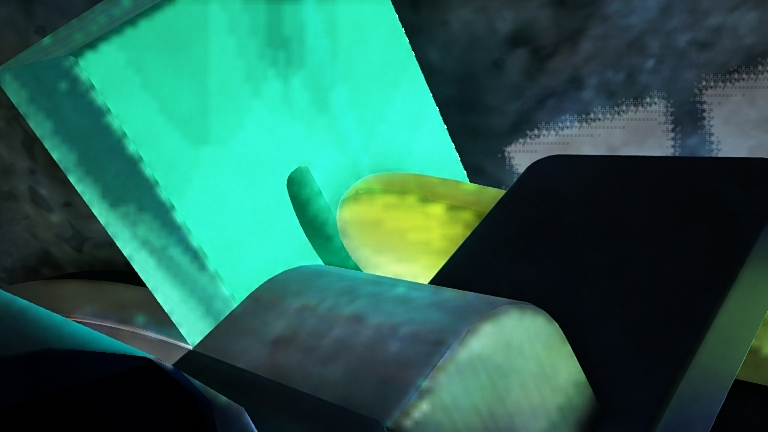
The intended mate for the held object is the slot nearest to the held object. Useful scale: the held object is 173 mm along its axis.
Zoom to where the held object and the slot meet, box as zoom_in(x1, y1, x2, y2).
zoom_in(140, 60, 500, 420)
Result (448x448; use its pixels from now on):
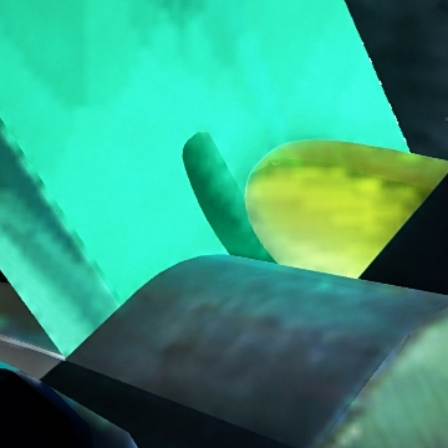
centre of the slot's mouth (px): [229, 214]
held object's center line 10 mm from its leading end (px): [324, 231]
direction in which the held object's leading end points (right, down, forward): [-0.62, -0.07, 0.78]
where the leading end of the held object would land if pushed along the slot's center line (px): [198, 210]
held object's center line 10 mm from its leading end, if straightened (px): [326, 233]
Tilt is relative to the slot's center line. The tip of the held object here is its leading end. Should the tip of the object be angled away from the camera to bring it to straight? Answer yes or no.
no
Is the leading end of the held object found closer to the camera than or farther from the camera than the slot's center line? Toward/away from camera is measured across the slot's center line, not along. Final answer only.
closer
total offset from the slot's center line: 4.8 mm
